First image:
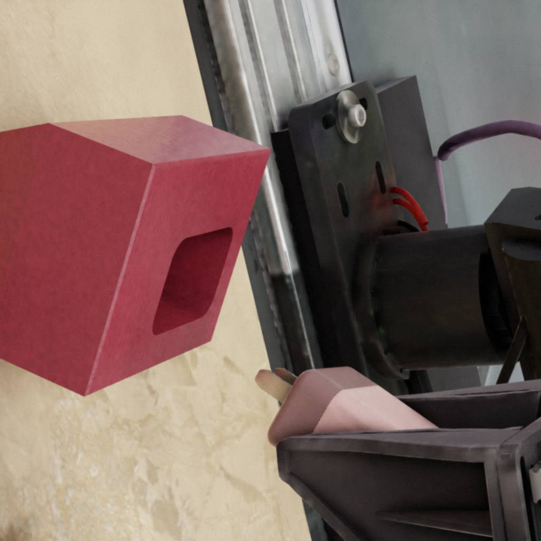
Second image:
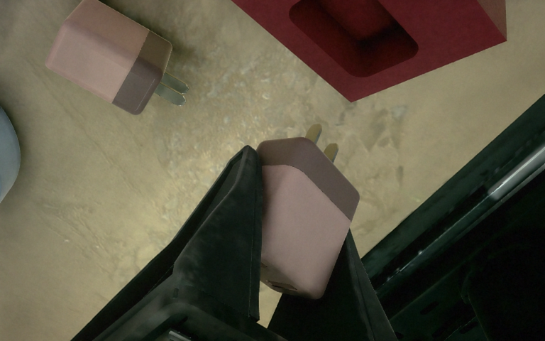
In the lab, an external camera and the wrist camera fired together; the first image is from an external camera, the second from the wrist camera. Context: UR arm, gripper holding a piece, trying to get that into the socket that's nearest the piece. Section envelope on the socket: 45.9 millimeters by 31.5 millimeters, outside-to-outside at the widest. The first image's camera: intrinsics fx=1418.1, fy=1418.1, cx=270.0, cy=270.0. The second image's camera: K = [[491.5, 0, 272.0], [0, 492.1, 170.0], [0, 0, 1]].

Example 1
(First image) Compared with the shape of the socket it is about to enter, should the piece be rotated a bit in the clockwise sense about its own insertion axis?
No

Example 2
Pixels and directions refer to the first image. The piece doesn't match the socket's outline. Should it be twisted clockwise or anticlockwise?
anticlockwise

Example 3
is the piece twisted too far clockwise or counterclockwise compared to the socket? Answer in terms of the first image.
clockwise

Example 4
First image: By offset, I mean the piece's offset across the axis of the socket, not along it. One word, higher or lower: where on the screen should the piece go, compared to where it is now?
higher

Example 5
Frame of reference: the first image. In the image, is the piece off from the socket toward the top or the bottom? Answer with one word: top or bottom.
bottom

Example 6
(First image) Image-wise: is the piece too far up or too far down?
Too far down

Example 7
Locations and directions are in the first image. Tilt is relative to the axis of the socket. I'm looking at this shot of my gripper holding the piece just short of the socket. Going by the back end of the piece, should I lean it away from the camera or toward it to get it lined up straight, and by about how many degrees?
Away from the camera, 5°

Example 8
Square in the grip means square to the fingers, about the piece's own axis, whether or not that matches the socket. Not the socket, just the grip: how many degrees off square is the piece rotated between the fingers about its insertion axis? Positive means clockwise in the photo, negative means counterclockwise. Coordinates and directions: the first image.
12°

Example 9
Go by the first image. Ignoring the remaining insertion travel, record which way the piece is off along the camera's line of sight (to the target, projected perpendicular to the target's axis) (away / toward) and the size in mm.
Away, 26 mm

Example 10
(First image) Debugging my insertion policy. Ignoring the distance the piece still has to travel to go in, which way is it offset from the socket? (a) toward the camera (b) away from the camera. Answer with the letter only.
b

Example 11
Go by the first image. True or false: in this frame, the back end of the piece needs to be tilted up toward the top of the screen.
True

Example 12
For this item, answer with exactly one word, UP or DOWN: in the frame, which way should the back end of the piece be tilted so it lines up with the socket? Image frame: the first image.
UP
